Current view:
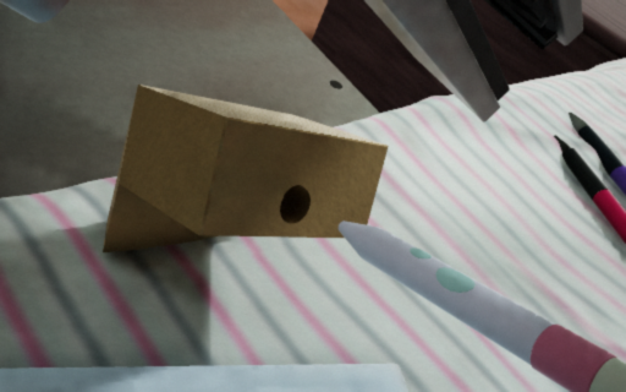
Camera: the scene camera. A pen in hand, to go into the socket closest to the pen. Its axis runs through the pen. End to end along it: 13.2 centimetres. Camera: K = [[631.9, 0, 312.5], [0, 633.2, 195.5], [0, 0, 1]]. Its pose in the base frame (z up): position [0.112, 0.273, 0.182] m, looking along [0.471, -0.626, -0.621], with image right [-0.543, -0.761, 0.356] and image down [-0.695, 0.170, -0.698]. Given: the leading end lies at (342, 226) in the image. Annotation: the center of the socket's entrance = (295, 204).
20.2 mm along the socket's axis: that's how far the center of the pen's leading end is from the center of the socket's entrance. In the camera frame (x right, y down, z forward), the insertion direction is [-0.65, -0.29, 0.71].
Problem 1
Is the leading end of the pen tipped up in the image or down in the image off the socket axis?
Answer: up
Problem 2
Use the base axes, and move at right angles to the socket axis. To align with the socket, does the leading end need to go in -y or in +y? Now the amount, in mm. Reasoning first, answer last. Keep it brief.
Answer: Move down in the image ≈ 0.2 mm, along [-0.40, 0.50, -0.77]
Move away from the camera ≈ 0.7 mm, along [-0.23, -0.87, -0.44]
y: 0.2 × 0.5 + 0.7 × -0.87 = -0.5 mm
=> -y, 0.5 mm
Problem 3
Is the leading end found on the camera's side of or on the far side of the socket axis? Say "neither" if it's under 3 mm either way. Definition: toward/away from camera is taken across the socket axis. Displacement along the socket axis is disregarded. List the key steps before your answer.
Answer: Leading end at (342, 226), socket at (295, 204)
Gap along the axis ≈ 20.2 mm
Pushed straight in, it lands at (294, 203)
Its miss has a component of 1.7 px towards the camera
Scale that way ≈ 2.54 px/mm
Offset = 1.7 / 2.54 = 0.7 mm
=> neither
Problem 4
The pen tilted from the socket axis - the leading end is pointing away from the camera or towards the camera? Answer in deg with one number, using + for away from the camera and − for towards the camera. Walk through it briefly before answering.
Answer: If it were straight, the pen would be seen about 49° from end-on
It's seen about 45° from end-on
Its rear end leans 49 - 45 = 4° towards the camera, so its leading end points away from the camera
=> 4
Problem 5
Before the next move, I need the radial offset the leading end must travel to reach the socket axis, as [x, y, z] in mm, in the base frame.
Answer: [-0.2, -0.5, -0.4]
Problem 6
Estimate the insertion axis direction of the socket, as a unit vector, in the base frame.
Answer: [0.89, 0.00, -0.46]
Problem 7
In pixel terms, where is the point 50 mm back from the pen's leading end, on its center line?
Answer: (494, 316)
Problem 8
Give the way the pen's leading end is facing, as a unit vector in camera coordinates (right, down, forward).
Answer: [-0.58, -0.33, 0.75]
